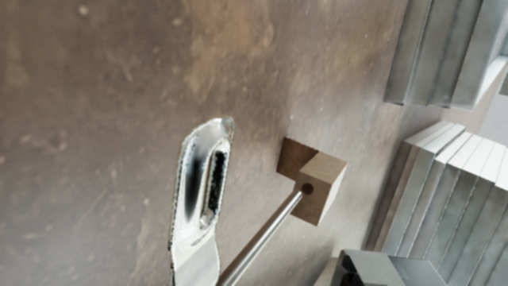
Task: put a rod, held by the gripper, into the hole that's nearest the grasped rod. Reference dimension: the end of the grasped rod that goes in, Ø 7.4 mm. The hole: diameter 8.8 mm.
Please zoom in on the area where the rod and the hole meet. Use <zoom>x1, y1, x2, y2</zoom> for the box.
<zoom>250, 140, 350, 240</zoom>
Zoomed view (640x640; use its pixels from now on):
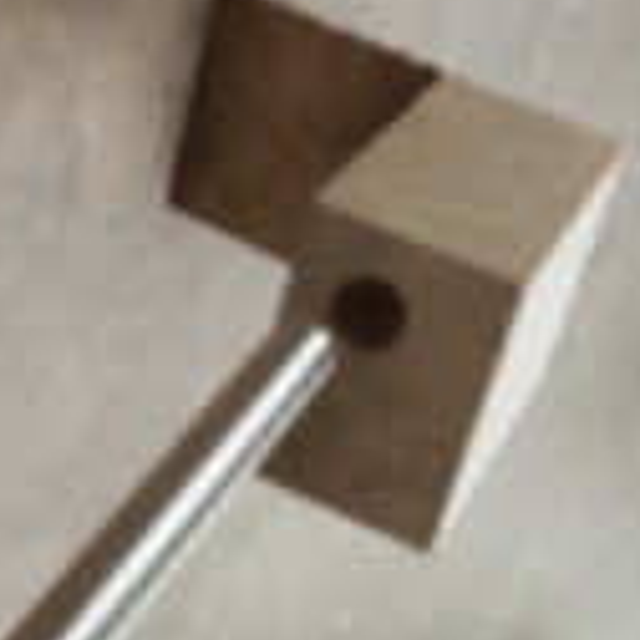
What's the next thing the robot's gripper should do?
Swing the rod's tail end 2.5 deg toward the top of the picture, pivoting on its leading end. Move the rod 2.3 mm right and 1.6 mm toward the bottom of the picture. Then slide it straight in.
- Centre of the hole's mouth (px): [368, 313]
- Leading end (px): [303, 347]
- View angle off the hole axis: 25.7 deg
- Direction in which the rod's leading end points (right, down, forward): [0.41, -0.26, 0.87]
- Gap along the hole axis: 16.4 mm
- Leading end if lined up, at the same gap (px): [323, 365]
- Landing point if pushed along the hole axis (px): [348, 297]
